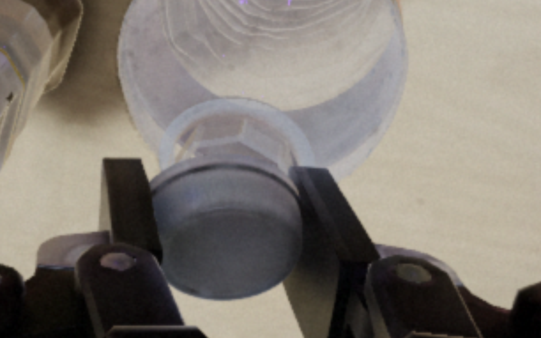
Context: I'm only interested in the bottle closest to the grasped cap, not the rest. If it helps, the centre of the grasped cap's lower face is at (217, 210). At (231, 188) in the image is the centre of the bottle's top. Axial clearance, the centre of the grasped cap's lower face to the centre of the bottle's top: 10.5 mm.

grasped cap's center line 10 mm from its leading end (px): (223, 250)
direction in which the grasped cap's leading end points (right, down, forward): [0.01, -0.63, 0.78]
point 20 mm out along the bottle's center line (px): (215, 252)
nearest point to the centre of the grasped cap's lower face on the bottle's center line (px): (223, 220)
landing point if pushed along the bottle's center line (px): (225, 179)
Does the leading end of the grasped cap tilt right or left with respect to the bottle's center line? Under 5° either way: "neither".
left
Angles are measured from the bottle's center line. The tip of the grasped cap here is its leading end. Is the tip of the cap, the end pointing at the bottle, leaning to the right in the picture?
No
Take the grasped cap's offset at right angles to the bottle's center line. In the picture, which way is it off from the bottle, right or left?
left
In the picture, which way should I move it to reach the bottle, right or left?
right
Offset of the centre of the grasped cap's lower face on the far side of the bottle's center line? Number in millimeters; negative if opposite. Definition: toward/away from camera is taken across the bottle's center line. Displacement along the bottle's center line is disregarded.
-1.8
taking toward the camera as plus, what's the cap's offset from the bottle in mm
+1.8 mm
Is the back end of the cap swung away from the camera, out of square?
Yes
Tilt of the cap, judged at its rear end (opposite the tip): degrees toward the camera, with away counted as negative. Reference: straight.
-5°
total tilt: 16°
